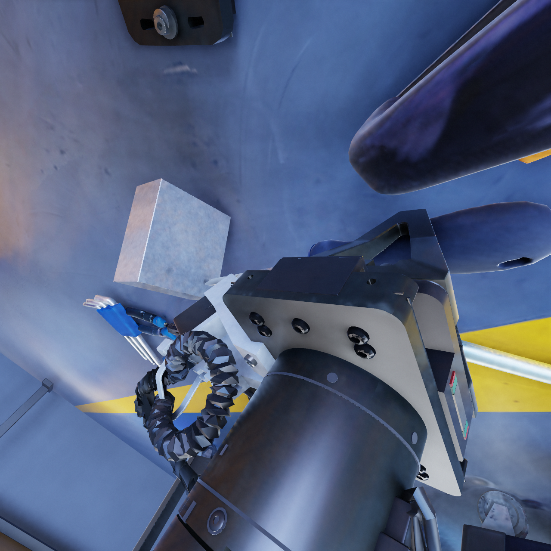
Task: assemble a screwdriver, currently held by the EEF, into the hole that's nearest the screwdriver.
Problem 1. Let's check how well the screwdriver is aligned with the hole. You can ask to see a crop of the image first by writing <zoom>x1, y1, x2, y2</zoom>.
<zoom>150, 220, 250, 320</zoom>
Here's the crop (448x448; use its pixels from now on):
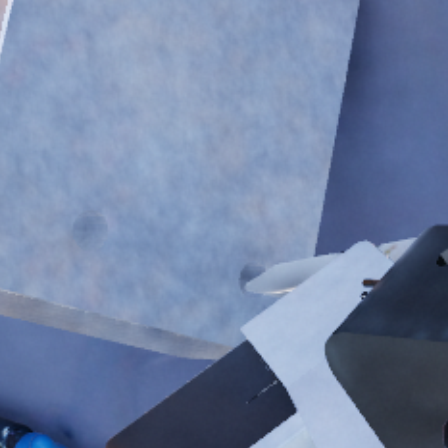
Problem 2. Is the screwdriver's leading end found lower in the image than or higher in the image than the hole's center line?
Lower
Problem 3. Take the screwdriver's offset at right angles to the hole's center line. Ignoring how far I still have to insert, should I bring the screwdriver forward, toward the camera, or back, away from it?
I should bring it back.
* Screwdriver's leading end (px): [248, 287]
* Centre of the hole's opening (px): [253, 280]
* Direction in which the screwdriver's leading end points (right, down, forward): [-0.83, 0.12, 0.55]
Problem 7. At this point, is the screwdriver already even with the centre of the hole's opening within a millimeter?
No
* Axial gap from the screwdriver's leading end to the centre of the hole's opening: 8 mm
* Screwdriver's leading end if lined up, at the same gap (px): [282, 280]
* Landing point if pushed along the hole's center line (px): [218, 286]
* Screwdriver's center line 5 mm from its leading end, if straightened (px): [267, 287]
